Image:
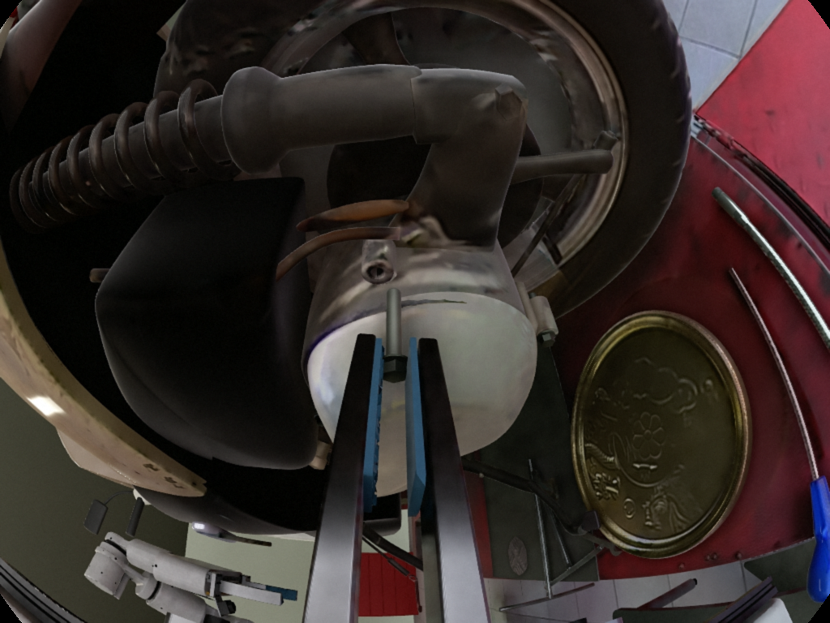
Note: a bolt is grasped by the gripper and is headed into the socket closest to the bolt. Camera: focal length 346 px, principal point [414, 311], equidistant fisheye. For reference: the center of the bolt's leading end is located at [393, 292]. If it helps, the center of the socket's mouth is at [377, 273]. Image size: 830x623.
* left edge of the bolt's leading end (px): [386, 292]
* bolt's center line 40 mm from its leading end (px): [394, 377]
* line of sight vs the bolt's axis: 47°
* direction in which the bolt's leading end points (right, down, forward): [-0.04, -0.77, 0.64]
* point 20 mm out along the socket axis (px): [376, 307]
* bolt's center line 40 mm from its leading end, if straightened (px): [395, 377]
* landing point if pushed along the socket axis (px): [393, 266]
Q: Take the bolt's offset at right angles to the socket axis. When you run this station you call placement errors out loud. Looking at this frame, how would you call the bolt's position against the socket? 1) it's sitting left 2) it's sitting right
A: 2
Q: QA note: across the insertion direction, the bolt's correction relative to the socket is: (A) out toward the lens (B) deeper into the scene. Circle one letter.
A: B
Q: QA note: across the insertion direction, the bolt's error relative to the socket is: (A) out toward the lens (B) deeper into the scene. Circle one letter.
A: A
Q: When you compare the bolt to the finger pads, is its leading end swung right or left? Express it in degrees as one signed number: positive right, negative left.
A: -3
